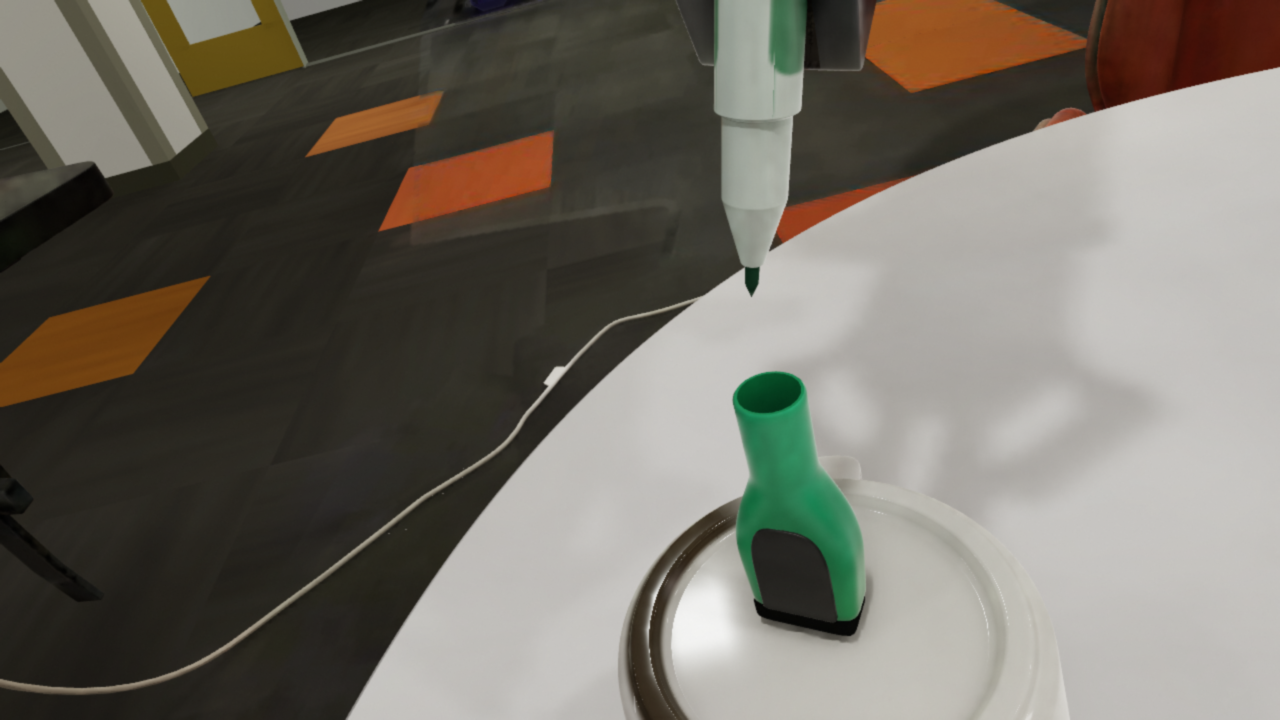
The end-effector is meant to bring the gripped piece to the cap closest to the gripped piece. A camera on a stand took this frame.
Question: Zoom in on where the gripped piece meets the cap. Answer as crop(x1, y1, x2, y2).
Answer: crop(560, 50, 980, 470)
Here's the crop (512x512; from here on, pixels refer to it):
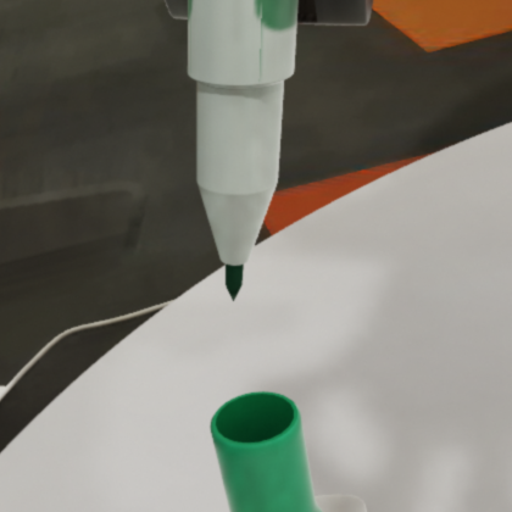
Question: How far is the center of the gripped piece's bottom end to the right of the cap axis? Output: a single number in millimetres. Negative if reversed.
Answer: +0.2
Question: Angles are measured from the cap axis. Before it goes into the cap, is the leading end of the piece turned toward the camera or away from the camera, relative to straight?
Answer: toward
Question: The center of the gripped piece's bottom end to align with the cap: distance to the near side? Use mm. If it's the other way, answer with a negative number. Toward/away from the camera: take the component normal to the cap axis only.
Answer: +0.4
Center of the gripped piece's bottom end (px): x=233, y=301
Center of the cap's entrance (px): x=254, y=417
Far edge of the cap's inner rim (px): x=249, y=394
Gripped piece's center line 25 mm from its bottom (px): x=240, y=72
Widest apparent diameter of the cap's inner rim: 79 px
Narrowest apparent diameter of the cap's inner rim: 47 px
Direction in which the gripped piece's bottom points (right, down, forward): [0.04, 0.86, 0.51]
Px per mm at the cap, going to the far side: 5.1
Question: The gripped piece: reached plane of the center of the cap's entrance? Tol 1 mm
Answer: No
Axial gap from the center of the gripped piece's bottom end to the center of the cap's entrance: 16.0 mm
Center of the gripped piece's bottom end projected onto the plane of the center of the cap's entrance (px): x=256, y=415
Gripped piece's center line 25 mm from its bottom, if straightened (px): x=189, y=83
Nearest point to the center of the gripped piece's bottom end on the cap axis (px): x=231, y=304
